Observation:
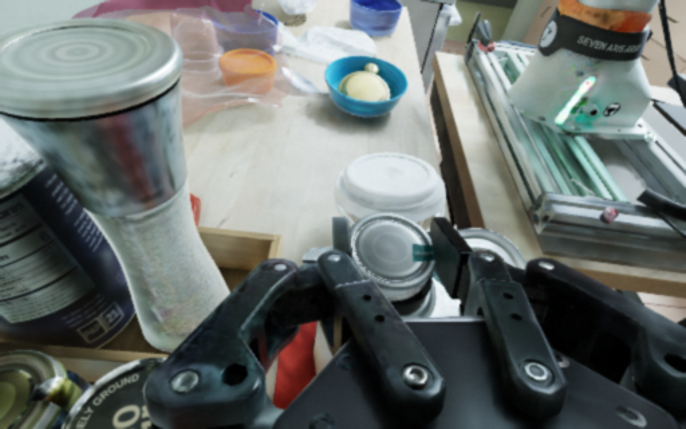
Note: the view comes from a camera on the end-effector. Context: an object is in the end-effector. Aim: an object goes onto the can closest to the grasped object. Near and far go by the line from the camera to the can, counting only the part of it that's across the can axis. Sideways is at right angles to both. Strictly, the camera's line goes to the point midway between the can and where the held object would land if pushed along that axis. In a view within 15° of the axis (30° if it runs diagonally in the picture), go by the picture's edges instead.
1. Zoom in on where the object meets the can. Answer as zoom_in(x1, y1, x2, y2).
zoom_in(280, 170, 460, 350)
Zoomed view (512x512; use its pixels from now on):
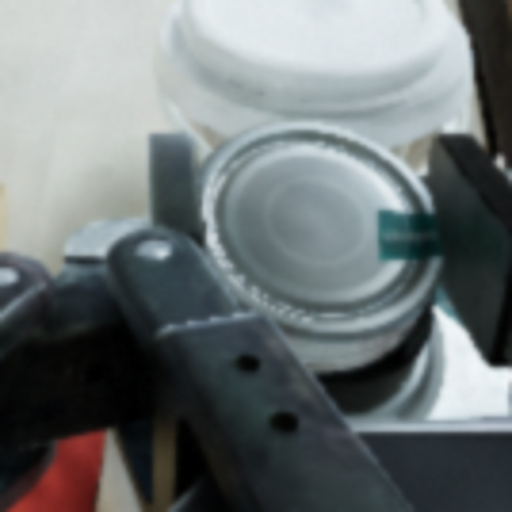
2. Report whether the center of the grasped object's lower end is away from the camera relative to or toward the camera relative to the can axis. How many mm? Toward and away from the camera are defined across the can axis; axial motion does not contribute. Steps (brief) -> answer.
Bottom at (301,261), can at (327,284)
Gap along the axis ≈ 3.0 mm
Pushed straight on, it lands at (298,271)
Its miss has a component of 0.8 px away from the camera
Scale that way ≈ 4.57 px/mm
Offset = 0.8 / 4.57 = 0.2 mm
=> away, 0.2 mm
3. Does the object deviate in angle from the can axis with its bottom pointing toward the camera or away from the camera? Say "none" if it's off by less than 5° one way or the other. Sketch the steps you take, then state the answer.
Bottom at (301,261)
10 mm back along its center line: (313,229)
If it were straight, that would be at (314,226)
The difference has a component of 3.0 px toward the camera
At about 4.63 px/mm, that's 3.0 / 4.63 = 0.6 mm
Its top leans asin(0.6 / 10) = 3° that way, so its bottom points away from the camera
=> none
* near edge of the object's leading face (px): (260,364)
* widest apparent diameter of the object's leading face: 251 px
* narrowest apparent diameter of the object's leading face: 206 px
